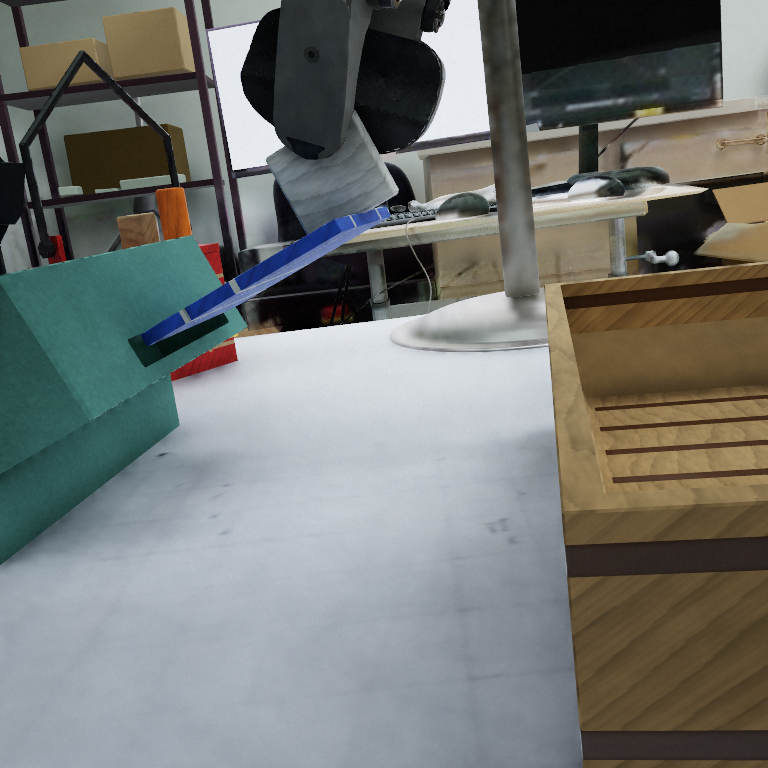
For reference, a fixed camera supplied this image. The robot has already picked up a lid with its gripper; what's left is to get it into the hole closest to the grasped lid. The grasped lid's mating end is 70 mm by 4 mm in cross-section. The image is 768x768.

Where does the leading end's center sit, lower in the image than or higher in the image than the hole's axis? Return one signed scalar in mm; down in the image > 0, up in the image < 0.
-1.6

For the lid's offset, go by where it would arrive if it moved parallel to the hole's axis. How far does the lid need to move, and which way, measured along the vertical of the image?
1.6 mm toward the bottom

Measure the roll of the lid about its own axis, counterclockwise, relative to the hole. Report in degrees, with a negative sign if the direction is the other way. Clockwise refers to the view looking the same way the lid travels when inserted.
-1

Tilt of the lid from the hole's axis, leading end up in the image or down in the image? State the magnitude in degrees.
up, 1 degree

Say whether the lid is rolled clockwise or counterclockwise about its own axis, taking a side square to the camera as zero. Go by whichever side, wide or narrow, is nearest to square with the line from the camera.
clockwise

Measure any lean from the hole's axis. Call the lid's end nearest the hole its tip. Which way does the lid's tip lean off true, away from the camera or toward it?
Away

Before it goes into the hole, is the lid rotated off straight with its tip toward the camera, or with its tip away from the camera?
It's rotated with its tip away from the camera.

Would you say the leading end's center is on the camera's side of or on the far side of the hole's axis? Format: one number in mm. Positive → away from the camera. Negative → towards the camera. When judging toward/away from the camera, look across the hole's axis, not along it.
-0.6

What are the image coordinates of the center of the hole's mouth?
(184, 329)

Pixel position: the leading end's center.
(190, 320)

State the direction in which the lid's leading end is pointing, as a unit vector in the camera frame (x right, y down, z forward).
[-0.85, 0.44, 0.29]

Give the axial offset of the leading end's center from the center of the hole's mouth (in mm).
3.5 mm

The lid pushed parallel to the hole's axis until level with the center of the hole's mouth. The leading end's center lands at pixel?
(181, 326)

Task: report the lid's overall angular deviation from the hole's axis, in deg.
3 degrees
